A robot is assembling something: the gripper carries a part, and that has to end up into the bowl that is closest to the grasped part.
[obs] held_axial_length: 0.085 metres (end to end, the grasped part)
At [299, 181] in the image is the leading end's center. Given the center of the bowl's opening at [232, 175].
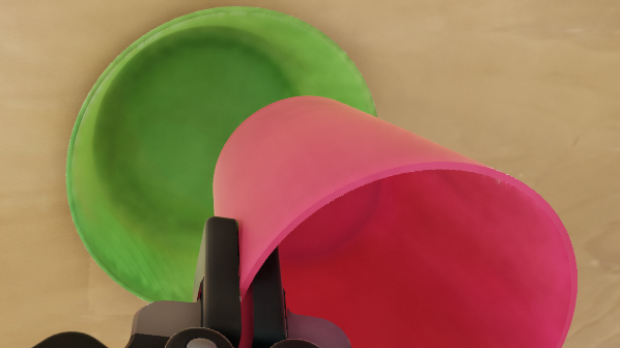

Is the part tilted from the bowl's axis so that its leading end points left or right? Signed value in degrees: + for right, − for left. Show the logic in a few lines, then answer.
Leading end at [299, 181]
50 mm back along its center line: [351, 254]
If it were straight, that would be at [366, 250]
The difference has a component of 13.9 px left
At about 3.66 px/mm, that's 13.9 / 3.66 = 3.8 mm
Its rear end leans asin(3.8 / 50) = 4° that way, so its leading end points right
=> +4
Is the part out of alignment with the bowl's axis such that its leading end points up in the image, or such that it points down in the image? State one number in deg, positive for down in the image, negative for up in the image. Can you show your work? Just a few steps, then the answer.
Leading end at [299, 181]
50 mm back along its center line: [351, 254]
If it were straight, that would be at [366, 250]
The difference has a component of 2.7 px down in the image
At about 3.5 px/mm, that's 2.7 / 3.5 = 0.8 mm
Its rear end leans asin(0.8 / 50) = 1° that way, so its leading end points up in the image
=> -1
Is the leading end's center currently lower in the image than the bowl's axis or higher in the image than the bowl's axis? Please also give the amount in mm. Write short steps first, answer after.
Leading end at [299, 181], bowl at [232, 175]
Gap along the axis ≈ 37.0 mm
Pushed straight in, it lands at [265, 146]
Its miss has a component of 25.5 px up in the image
Scale that way ≈ 2.56 px/mm
Offset = 25.5 / 2.56 = 10.0 mm
=> 10.0 mm higher
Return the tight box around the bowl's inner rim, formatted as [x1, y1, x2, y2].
[71, 12, 377, 311]
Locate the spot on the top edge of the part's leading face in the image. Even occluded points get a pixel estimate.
[303, 94]
